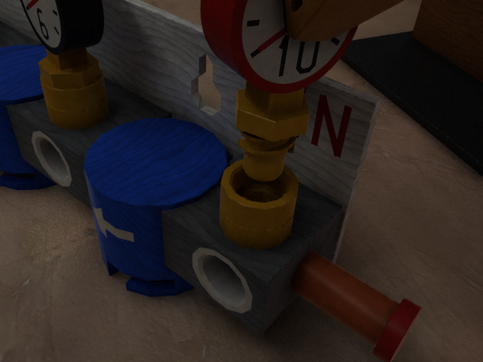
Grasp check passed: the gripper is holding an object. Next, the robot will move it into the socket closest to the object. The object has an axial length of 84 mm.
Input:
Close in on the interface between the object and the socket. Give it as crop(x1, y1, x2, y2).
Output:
crop(120, 10, 360, 250)
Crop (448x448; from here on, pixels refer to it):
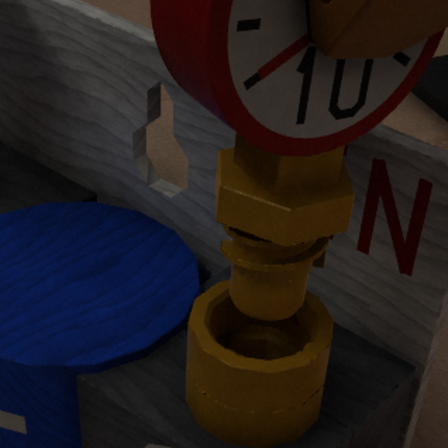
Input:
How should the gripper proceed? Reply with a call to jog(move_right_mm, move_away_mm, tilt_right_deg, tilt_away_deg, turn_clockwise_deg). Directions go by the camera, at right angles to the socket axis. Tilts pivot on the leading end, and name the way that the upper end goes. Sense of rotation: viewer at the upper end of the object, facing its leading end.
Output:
jog(-0.4, -0.4, -2, -5, 0)
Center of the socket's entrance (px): [261, 320]
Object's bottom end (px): [265, 301]
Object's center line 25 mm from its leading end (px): [282, 191]
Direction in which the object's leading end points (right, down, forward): [-0.10, 0.80, 0.59]
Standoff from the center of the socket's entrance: 4.7 mm
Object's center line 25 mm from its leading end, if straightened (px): [276, 196]
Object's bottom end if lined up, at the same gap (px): [263, 302]
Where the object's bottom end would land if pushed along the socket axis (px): [263, 319]
